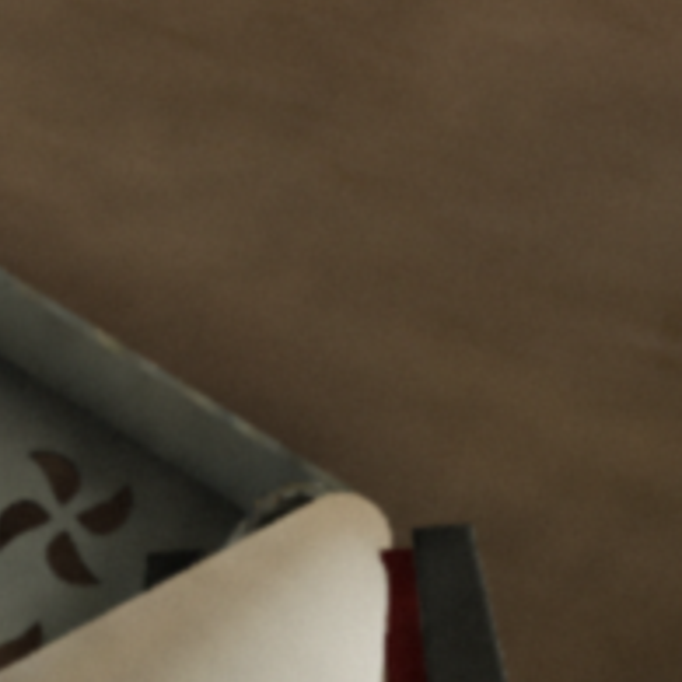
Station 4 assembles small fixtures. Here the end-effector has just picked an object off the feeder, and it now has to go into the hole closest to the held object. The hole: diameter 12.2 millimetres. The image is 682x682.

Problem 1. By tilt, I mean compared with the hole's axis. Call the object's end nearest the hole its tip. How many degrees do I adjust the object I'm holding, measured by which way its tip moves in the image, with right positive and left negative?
-15°
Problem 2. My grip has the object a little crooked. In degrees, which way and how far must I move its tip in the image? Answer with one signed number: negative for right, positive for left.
15°
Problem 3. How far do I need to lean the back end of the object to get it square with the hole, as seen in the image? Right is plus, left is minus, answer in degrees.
15°
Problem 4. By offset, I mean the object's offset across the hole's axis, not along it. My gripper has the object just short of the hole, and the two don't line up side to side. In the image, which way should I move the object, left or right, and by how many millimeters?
Left, 2.5 mm
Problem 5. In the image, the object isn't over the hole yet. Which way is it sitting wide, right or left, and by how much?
Right, 2.5 mm
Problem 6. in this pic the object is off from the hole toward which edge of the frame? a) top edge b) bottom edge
b
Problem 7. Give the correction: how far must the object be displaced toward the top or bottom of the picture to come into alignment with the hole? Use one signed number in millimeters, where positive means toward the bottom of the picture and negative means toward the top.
-2.6 mm
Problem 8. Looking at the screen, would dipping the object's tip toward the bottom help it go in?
Yes
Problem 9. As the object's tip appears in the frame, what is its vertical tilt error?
Tip tilted up
